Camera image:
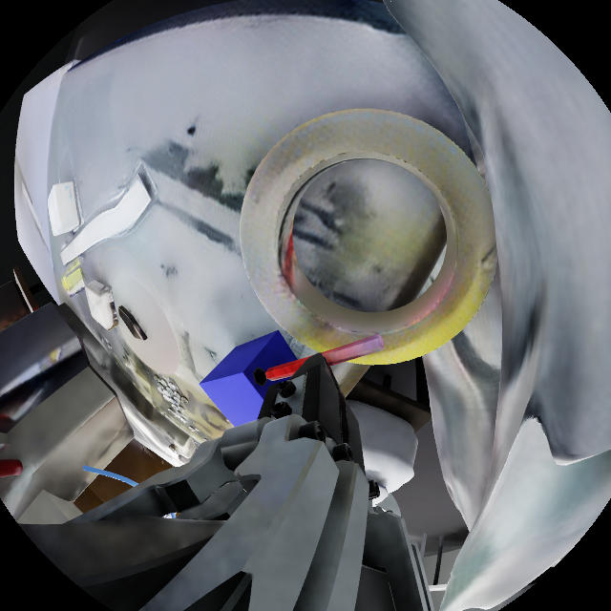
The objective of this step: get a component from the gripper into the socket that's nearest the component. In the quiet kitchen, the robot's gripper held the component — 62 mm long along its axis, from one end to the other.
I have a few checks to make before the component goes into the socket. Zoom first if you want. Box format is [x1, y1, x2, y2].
[220, 340, 320, 440]
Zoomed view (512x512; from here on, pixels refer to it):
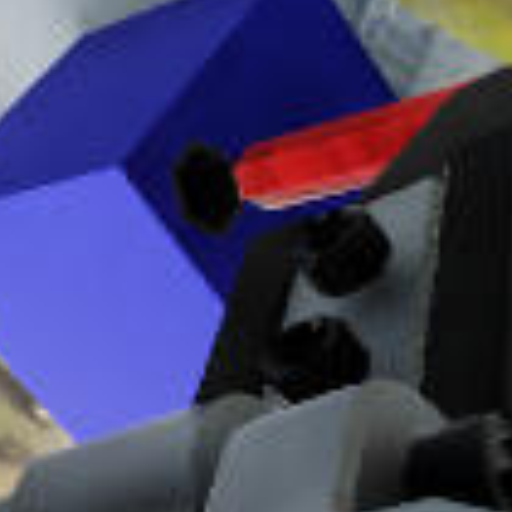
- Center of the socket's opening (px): (207, 188)
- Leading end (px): (254, 178)
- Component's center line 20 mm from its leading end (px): (406, 138)
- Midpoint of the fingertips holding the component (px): (503, 93)
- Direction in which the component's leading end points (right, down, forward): [-0.80, 0.35, 0.48]
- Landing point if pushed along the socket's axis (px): (223, 186)
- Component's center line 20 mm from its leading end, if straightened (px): (406, 138)
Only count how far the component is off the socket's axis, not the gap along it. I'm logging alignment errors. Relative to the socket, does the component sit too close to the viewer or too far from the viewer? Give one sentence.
It sits too far from the viewer.
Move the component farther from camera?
No
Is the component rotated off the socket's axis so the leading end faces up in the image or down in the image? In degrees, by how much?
Down, 0.1 degrees
